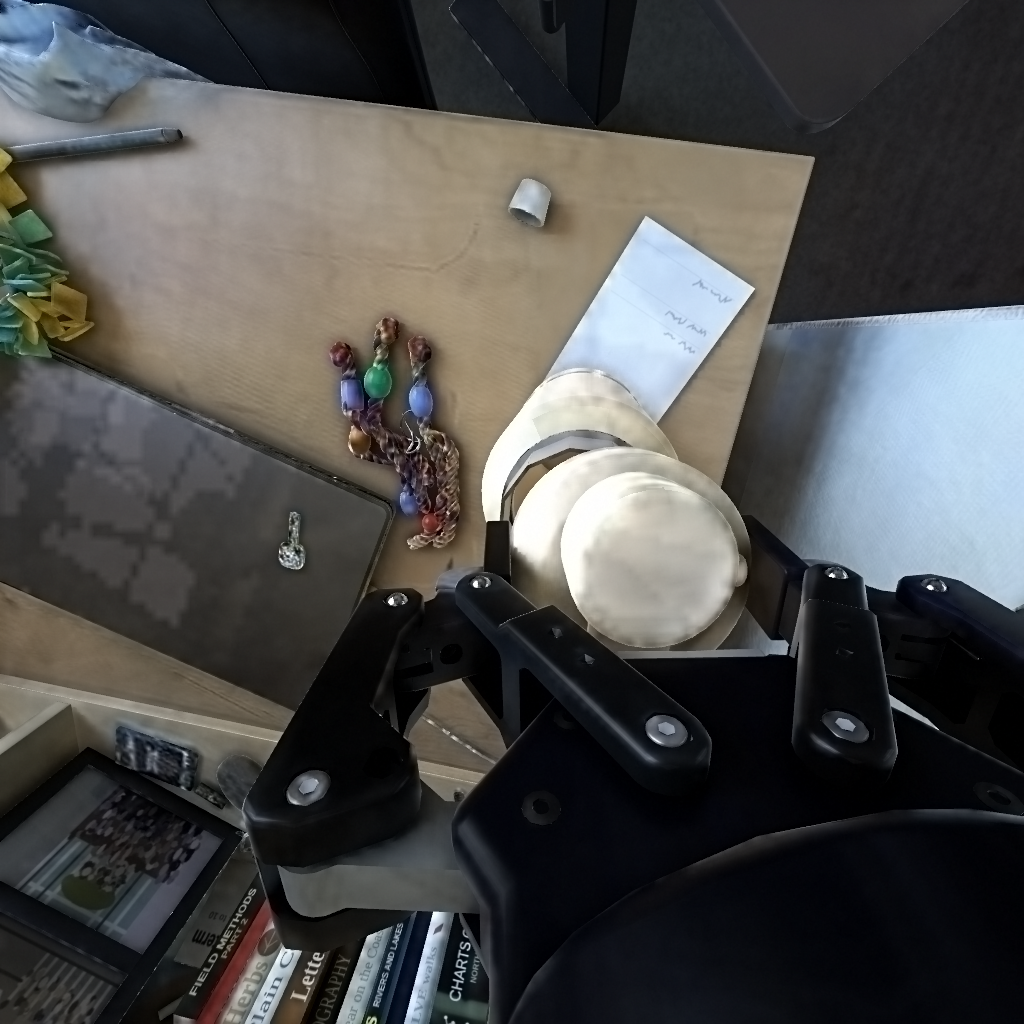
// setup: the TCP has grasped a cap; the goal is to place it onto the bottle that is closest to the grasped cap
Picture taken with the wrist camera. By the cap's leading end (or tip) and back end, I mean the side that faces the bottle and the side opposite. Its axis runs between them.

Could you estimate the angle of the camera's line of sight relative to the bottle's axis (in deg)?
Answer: 20°

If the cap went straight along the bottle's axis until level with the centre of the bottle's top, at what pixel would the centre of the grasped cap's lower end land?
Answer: (610,528)

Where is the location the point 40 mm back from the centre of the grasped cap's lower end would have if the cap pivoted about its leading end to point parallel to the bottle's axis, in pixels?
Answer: (625,613)

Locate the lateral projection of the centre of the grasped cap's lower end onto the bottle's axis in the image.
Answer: (580,555)

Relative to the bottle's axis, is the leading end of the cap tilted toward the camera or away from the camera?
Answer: away

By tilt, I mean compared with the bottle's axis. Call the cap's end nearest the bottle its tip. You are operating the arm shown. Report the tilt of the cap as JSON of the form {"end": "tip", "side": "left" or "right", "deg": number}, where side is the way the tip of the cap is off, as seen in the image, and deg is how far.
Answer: {"end": "tip", "side": "left", "deg": 7}
